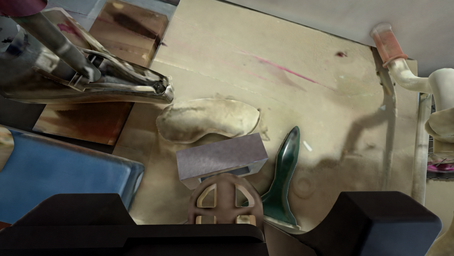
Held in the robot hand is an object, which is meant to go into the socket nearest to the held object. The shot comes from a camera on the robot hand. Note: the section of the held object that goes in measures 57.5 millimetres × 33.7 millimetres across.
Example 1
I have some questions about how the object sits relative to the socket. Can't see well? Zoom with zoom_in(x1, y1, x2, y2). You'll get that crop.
zoom_in(110, 86, 280, 256)
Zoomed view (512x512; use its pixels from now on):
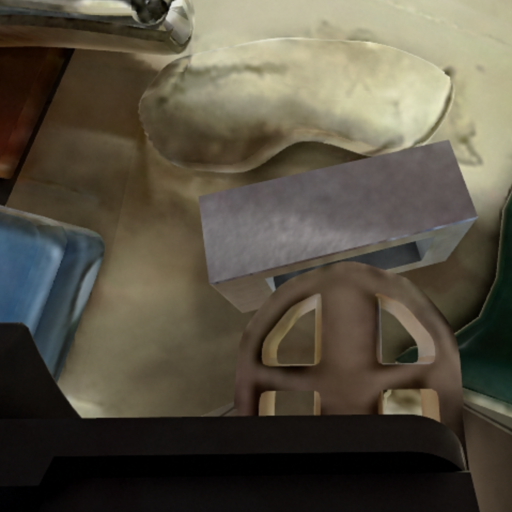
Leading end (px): x=347, y=270
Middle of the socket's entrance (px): x=351, y=268
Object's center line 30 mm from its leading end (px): x=348, y=378
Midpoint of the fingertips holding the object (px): x=345, y=412
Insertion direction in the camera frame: [-0.25, -0.86, 0.45]
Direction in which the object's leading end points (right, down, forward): [-0.01, -0.91, 0.41]
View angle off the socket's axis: 78°
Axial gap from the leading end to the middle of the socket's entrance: 8 mm
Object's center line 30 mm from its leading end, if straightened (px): x=373, y=375
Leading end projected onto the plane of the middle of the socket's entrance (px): x=341, y=247
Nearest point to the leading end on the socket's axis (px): x=356, y=289

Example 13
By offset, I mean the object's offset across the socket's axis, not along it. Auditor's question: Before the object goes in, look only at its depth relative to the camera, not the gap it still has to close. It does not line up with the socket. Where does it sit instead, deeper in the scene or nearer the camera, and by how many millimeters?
Nearer the camera, 35 mm

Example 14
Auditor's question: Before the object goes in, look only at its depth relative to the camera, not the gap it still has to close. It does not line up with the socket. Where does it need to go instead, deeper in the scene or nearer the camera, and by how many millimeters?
Deeper in the scene, 35 mm

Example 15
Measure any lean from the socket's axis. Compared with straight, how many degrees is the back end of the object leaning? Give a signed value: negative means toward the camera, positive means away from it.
+3°

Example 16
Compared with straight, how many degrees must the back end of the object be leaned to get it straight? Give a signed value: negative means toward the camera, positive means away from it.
-3°

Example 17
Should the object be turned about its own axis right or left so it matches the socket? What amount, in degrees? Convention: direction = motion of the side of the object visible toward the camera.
Right, 1°

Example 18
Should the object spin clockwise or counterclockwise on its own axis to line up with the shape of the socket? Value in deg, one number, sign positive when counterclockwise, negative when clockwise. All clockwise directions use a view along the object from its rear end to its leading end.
-1

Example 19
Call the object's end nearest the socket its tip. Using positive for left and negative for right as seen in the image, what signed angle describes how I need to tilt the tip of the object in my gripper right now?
14°
